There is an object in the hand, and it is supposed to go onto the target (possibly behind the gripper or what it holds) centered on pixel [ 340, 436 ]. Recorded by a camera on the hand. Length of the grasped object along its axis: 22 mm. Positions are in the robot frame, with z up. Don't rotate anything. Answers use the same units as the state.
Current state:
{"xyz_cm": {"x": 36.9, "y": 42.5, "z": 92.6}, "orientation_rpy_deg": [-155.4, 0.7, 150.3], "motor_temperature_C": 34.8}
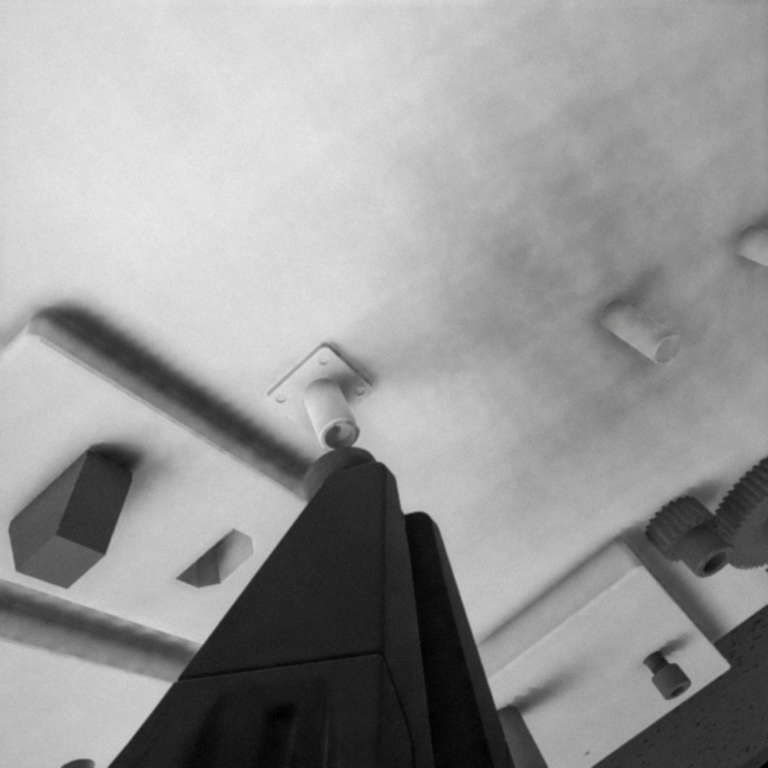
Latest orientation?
[-155.4, 0.7, 150.3]
